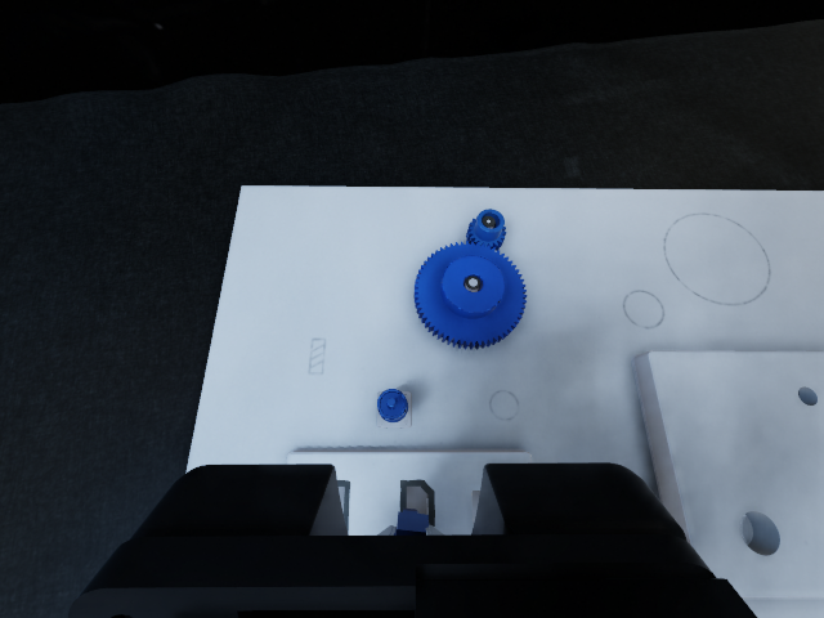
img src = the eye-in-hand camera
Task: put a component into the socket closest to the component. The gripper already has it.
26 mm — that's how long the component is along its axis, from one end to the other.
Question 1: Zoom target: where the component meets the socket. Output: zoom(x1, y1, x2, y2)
zoom(320, 460, 460, 600)
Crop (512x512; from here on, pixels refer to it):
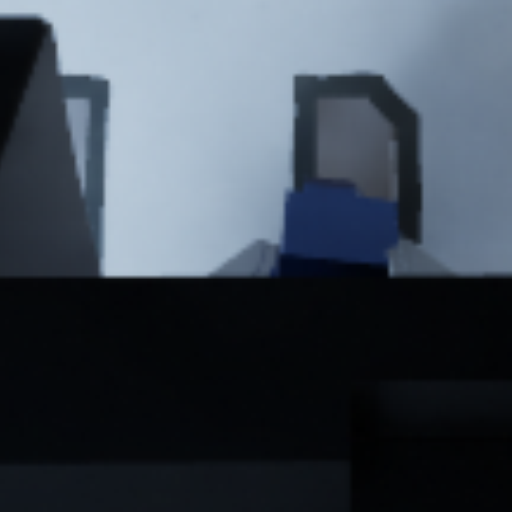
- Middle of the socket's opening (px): (356, 180)
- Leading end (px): (331, 255)
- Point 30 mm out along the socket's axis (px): (363, 225)
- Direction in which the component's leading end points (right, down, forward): [0.00, 0.14, 0.99]
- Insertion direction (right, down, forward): [-0.01, 0.35, 0.94]
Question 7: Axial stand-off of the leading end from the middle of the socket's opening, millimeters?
Unclear from nearly end-on: roughly 2 to 22 mm. A look from the side would help.
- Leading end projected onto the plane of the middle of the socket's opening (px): (330, 238)
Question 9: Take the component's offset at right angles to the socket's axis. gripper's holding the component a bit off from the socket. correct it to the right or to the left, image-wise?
to the right
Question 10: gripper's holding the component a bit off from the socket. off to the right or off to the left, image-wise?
to the left
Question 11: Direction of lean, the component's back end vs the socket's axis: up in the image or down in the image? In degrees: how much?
Can't tell exactly from this view: somewhere between 2° up and 27° down. A closer look or another angle would help.
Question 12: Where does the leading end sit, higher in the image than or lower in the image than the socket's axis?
Lower
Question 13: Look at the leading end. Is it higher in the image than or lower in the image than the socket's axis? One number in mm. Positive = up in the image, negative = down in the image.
-6.3
